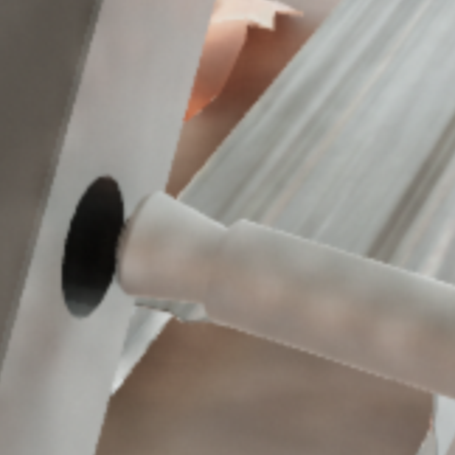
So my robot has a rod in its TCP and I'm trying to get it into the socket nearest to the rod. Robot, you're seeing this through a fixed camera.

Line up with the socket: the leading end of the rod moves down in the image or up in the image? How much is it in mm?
1.5 mm down

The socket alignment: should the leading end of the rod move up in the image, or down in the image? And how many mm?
1.5 mm down

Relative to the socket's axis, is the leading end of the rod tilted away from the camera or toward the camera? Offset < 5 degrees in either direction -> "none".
Toward

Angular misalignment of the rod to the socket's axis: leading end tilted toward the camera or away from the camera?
Toward

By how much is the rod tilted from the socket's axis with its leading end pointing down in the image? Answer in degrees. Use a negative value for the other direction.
-5.6

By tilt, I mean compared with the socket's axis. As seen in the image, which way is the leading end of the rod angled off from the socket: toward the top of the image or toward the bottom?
top

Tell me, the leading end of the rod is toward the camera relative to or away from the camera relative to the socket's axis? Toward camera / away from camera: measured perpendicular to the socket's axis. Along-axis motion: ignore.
Toward

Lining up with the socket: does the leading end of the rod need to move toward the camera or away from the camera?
Away

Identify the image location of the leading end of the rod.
[125, 237]

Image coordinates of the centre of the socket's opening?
[93, 247]

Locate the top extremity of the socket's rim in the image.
[109, 175]

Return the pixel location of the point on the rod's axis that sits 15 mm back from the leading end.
[279, 286]

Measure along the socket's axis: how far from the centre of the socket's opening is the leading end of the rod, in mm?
3.9 mm

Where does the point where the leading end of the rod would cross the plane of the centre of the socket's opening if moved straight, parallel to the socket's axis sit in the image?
[86, 229]

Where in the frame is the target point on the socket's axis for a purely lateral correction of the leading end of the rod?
[132, 255]

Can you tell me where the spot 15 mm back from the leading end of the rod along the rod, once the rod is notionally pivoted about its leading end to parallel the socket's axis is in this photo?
[278, 270]
